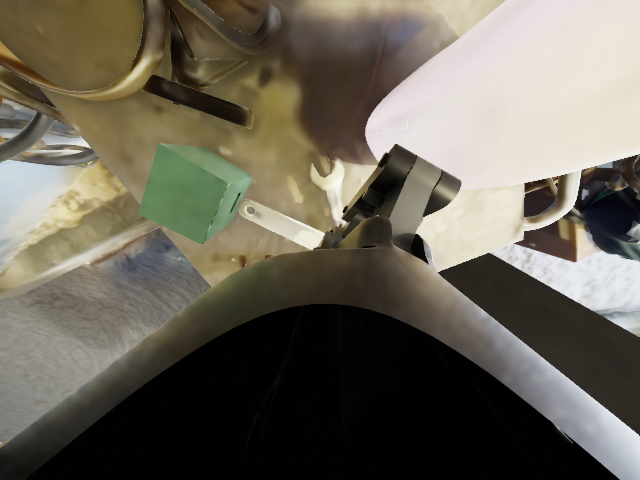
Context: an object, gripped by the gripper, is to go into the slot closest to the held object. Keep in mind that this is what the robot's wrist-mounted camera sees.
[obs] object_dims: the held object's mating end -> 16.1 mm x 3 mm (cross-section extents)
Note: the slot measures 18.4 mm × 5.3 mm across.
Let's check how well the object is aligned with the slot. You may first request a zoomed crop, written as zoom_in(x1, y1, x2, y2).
zoom_in(200, 170, 300, 270)
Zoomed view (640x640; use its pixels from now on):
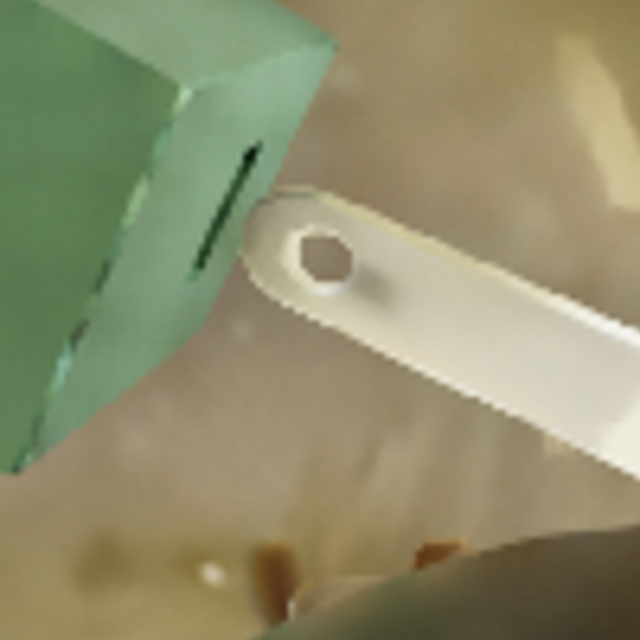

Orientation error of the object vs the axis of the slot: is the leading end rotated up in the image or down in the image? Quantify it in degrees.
Down, 4 degrees

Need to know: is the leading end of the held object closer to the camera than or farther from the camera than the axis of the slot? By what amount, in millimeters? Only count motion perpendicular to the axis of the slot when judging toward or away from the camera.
Unclear from this view: probably between 3 mm farther and 17 mm farther. A closer look or another angle would help.

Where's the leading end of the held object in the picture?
(244, 220)

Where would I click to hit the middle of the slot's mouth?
(222, 214)

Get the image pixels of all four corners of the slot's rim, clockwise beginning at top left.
(247, 148), (263, 140), (200, 275), (182, 287)

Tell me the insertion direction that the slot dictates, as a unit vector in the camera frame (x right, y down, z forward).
[-0.84, -0.48, -0.24]

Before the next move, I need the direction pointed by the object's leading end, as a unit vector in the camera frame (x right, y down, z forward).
[-0.88, -0.41, -0.23]

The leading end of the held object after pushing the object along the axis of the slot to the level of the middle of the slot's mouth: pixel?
(233, 214)

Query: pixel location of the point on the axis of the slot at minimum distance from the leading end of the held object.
(233, 220)

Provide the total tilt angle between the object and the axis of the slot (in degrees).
4 degrees

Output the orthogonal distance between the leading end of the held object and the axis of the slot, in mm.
5 mm
